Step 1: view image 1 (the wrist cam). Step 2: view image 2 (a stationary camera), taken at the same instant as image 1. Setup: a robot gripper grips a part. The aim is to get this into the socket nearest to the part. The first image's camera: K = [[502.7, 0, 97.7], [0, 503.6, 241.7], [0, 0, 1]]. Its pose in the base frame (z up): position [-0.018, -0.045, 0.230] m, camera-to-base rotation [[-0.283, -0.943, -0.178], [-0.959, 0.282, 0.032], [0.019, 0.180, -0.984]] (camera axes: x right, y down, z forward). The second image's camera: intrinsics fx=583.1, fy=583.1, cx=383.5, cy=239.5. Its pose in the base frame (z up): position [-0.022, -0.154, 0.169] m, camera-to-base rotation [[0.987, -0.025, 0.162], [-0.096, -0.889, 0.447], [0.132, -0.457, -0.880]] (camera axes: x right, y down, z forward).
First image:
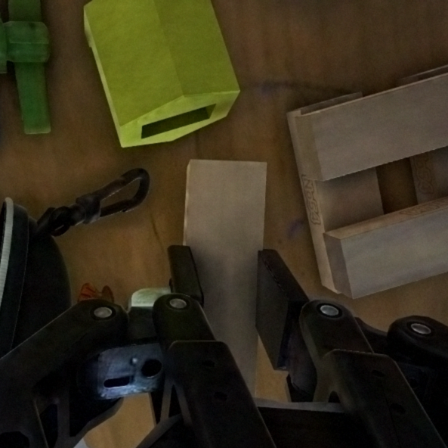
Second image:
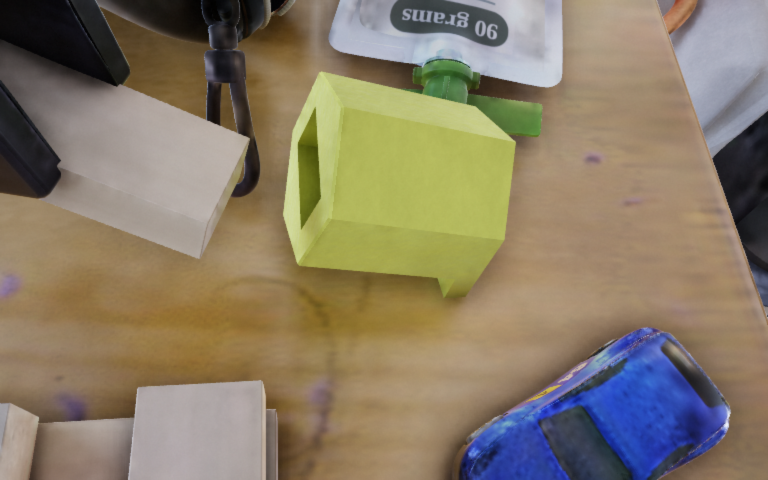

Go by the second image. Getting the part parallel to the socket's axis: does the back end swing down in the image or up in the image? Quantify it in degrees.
14 deg down
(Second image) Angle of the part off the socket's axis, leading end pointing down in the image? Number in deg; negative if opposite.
14
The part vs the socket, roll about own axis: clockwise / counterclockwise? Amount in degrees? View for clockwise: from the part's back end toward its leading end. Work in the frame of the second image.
3 deg counterclockwise
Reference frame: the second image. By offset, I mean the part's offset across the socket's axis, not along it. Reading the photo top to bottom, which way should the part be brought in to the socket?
Toward the top
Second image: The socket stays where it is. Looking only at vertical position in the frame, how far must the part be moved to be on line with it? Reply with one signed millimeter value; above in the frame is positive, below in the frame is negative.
+9.1 mm
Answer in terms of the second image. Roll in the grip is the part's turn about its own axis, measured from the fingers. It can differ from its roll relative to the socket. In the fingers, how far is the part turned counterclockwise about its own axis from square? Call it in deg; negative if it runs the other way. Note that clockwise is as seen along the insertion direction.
4
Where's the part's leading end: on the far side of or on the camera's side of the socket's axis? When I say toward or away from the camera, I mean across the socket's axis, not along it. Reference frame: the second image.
camera's side
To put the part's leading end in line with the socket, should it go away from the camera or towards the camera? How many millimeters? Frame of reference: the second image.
6.2 mm away
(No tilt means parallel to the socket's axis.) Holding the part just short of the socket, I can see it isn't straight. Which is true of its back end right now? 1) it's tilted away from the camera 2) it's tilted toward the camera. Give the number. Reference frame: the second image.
1
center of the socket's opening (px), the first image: (177,122)
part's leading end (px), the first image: (225,164)
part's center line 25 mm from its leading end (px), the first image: (221,238)
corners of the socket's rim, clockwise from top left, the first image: (142,125), (216,103), (209,118), (141,139)
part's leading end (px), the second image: (225,198)
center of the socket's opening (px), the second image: (308,168)
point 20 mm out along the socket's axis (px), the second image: (220,154)
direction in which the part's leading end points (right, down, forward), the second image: [0.91, 0.37, 0.18]
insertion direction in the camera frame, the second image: [0.91, 0.10, 0.40]
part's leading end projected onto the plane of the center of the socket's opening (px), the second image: (310,209)
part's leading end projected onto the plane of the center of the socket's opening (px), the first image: (208,112)
